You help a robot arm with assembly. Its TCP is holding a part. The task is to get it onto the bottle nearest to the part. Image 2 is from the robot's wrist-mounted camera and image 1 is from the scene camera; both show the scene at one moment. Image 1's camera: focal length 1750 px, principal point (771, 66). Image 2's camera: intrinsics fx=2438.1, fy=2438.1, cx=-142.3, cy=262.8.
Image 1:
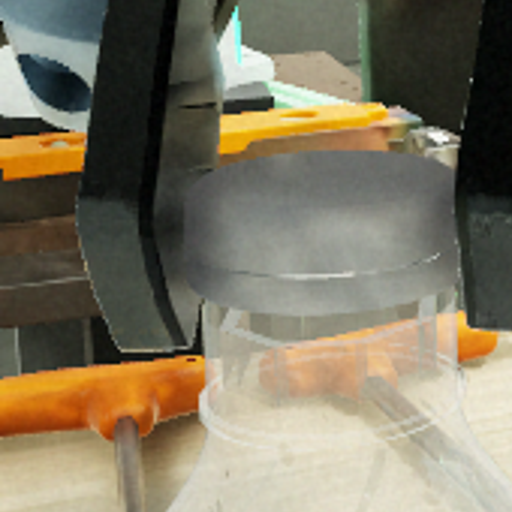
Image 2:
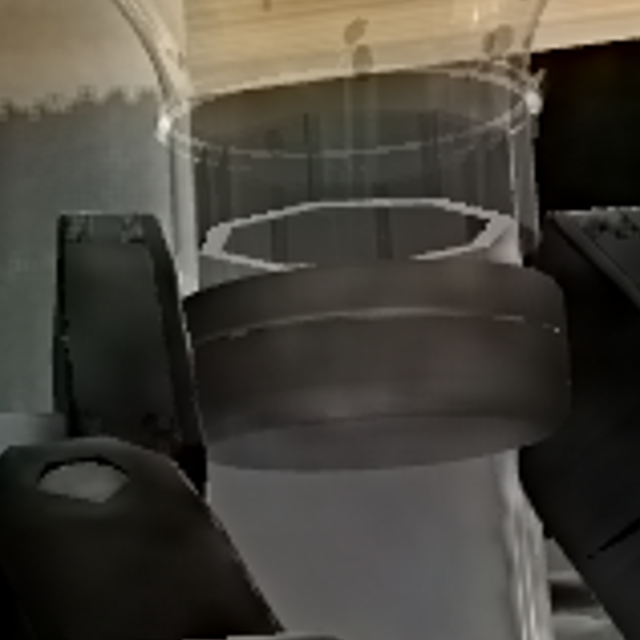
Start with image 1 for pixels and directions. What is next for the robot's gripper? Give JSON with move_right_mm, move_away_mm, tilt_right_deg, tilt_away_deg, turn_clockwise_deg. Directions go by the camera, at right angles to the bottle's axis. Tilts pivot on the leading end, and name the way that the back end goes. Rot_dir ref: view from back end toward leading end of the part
{"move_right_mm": -0.2, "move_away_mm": 1.5, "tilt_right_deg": -1, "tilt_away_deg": -1, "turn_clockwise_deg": 0}
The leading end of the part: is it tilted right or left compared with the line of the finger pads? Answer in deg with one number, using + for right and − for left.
-1
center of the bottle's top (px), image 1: (331, 310)
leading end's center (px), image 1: (331, 272)
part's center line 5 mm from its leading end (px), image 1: (329, 222)
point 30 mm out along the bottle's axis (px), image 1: (316, 6)
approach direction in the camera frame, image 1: [0.00, 0.98, 0.19]
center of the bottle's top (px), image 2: (353, 236)
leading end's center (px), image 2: (359, 304)
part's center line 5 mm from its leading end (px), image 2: (365, 377)
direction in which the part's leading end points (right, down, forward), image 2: [-0.03, -0.97, 0.24]
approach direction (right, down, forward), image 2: [-0.02, -0.97, 0.22]
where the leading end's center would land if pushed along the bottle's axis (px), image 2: (354, 241)
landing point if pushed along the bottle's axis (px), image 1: (333, 315)
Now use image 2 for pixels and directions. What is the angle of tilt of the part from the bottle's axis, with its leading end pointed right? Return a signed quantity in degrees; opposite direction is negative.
-1
